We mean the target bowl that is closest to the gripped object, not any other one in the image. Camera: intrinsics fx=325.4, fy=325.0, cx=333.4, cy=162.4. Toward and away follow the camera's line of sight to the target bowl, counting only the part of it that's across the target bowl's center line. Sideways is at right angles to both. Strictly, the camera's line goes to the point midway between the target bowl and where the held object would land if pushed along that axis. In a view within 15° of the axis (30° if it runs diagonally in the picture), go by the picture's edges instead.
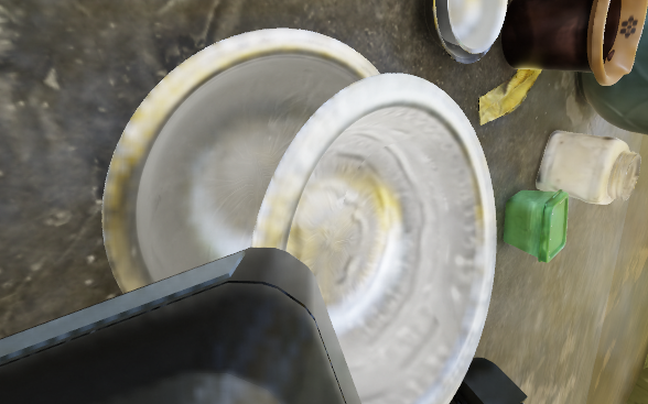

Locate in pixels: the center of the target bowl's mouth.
(301,201)

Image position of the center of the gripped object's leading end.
(331,238)

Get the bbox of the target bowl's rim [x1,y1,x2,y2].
[131, 50, 402, 335]

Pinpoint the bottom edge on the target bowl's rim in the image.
(212,333)

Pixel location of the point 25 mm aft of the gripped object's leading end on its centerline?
(359,244)

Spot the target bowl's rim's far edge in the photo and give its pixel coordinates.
(377,253)

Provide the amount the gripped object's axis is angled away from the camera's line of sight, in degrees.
42

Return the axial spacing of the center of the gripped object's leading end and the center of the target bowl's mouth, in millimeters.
32.9

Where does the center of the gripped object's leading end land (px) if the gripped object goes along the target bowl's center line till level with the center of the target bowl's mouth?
(304,219)

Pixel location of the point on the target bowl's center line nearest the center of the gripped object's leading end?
(327,218)

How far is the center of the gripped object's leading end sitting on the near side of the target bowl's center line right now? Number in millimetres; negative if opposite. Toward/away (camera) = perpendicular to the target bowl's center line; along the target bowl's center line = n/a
-11.4

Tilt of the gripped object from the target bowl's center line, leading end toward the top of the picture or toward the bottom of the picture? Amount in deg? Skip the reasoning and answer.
14 degrees down
